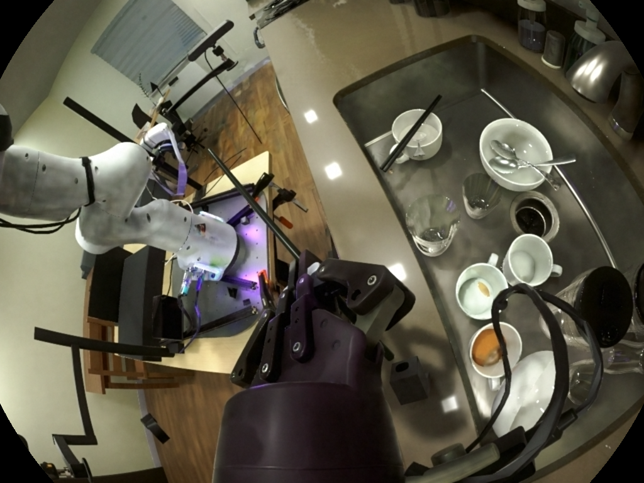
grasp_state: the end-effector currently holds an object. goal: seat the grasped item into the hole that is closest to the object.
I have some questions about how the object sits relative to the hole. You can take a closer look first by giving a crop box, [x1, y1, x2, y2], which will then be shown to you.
[340, 290, 440, 390]
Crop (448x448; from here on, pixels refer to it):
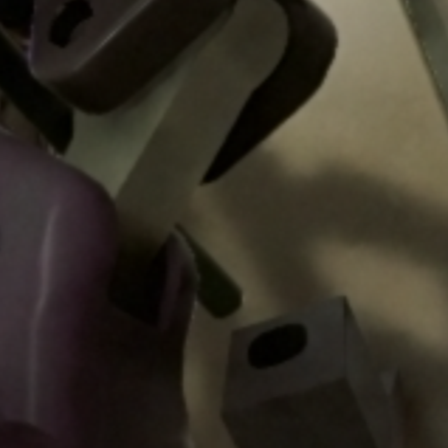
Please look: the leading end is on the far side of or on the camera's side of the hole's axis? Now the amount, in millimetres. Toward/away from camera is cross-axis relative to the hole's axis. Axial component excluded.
1.3 mm to the camera's side
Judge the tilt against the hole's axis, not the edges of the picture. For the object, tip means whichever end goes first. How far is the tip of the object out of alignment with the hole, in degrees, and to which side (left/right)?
14.8 degrees, right
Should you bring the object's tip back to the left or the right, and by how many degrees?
The left, 14.8°
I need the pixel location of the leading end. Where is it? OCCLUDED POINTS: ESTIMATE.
[231, 307]
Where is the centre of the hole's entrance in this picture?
[277, 345]
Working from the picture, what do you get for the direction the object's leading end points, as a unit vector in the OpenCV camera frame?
[0.66, 0.75, -0.03]
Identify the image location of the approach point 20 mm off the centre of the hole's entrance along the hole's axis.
[243, 271]
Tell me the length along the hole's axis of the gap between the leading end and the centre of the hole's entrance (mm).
14.4
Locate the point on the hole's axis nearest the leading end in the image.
[253, 293]
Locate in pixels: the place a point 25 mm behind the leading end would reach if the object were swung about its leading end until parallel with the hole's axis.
[183, 208]
